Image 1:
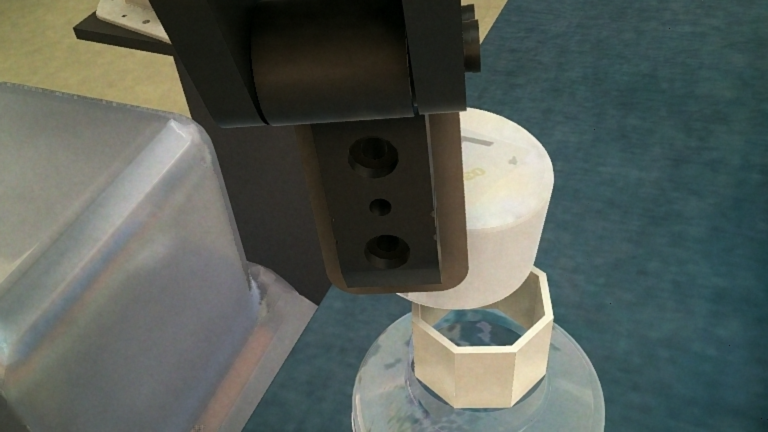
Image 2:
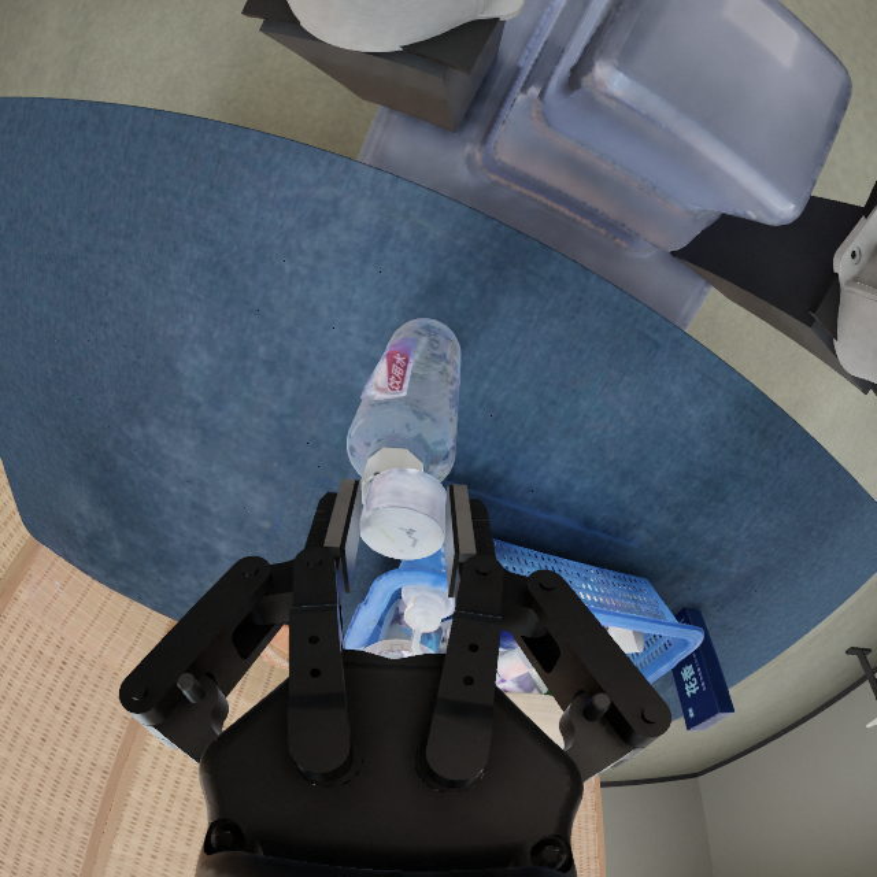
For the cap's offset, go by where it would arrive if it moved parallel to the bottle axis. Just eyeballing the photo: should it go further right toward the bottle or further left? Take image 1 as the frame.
It should go further right.
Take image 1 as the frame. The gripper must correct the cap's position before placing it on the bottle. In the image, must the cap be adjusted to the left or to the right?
To the right
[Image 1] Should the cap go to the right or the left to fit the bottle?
It should go to the right.
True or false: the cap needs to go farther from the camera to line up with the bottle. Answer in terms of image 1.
False
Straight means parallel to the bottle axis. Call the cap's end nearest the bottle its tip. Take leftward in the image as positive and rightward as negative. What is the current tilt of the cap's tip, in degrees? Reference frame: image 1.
6°
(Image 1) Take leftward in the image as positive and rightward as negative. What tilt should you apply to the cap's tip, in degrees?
-6°
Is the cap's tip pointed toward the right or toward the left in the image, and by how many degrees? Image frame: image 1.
Toward the left, 6°
